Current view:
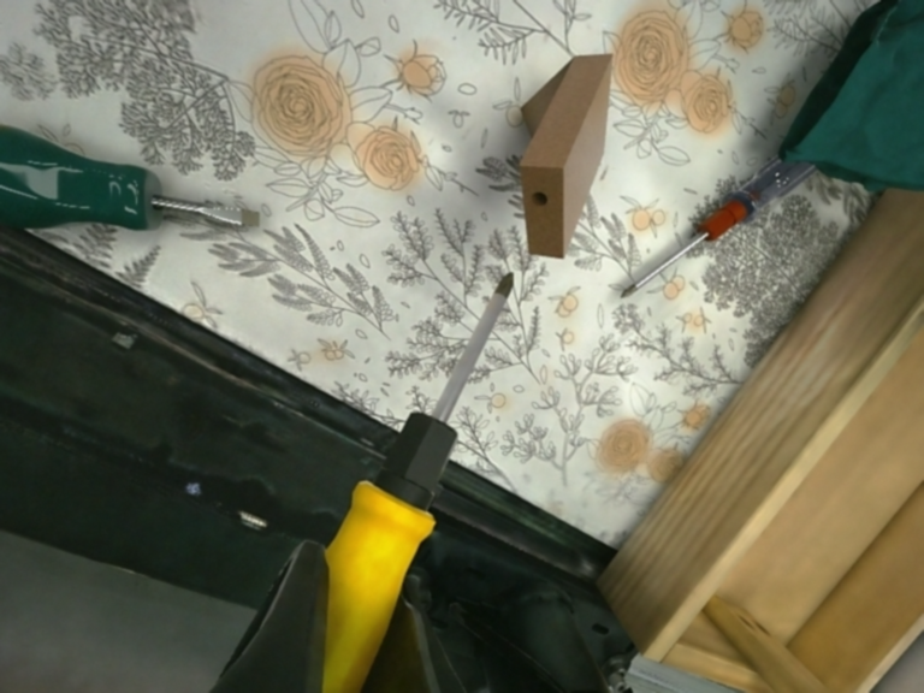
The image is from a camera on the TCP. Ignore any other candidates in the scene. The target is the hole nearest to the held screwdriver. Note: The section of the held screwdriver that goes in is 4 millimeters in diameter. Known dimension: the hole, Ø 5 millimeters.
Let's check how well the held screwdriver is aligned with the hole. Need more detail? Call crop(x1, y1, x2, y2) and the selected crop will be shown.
crop(410, 150, 640, 380)
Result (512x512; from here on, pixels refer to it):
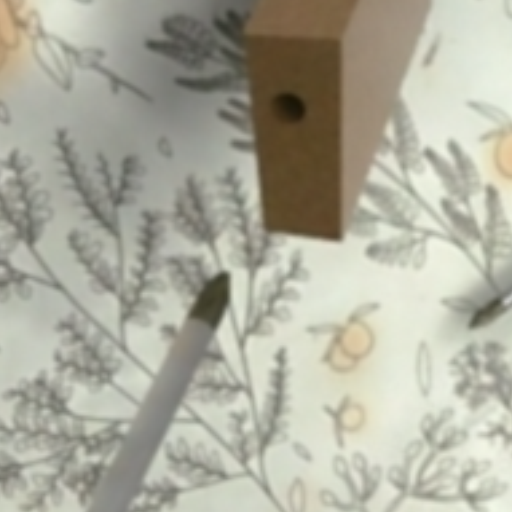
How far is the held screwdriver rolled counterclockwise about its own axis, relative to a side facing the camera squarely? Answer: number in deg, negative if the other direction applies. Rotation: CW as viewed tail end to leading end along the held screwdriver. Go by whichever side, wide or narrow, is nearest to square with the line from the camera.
24
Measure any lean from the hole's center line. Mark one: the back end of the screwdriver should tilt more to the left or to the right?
right
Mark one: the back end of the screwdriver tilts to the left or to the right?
left
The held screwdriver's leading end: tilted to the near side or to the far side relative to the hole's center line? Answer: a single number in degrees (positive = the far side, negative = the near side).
-3
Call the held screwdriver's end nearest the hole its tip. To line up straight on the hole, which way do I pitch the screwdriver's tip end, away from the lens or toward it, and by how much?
Away from the lens, 3°
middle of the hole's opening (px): [287, 108]
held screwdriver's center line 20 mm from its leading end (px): [160, 405]
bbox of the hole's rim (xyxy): [270, 92, 305, 123]
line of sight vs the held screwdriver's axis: 55°
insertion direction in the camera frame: [0.39, -0.83, 0.41]
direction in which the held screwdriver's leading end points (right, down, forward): [0.43, -0.83, 0.37]
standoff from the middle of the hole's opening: 29.2 mm
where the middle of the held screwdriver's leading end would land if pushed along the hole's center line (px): [297, 113]
